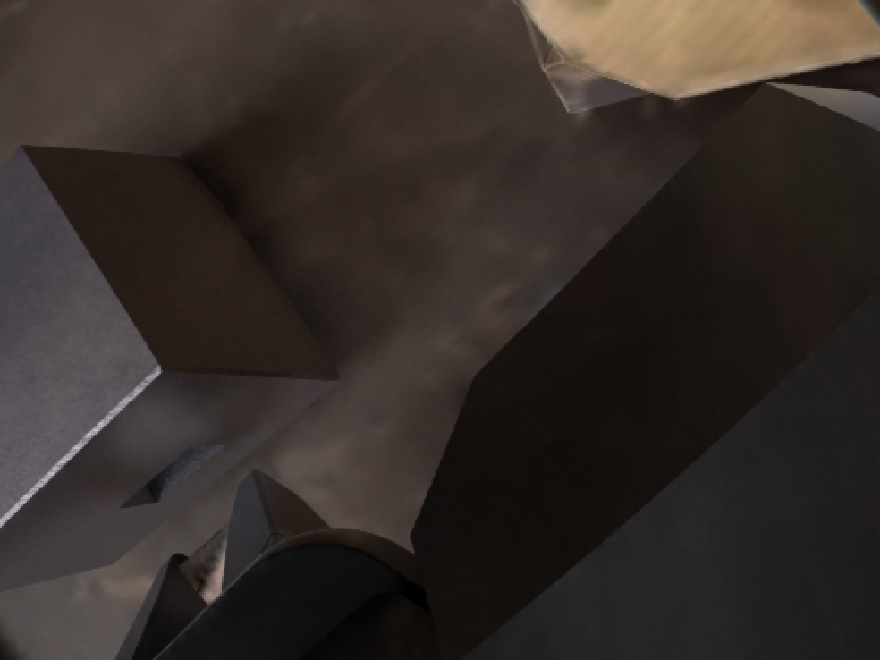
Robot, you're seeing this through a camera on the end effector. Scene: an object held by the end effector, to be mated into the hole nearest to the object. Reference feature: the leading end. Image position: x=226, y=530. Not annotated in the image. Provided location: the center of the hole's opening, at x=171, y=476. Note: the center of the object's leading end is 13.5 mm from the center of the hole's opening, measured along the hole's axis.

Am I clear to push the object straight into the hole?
No. Swing the object's rear end 8° left and 3° closer to the camera, pivoting on its leading end. Turn it 10° counterclockwise, as seen from its rear end. Move the object 3.4 mm left and 2.3 mm farther from the camera. Then push it straight in.
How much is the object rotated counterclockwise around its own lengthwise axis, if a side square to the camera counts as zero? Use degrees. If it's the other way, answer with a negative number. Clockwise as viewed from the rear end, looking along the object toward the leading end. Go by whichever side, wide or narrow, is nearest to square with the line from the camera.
20
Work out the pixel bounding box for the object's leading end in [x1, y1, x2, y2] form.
[177, 493, 274, 567]
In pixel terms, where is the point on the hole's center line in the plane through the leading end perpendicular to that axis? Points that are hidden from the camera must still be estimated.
x=210, y=542
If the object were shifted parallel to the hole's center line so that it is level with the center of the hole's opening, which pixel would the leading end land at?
x=186, y=463
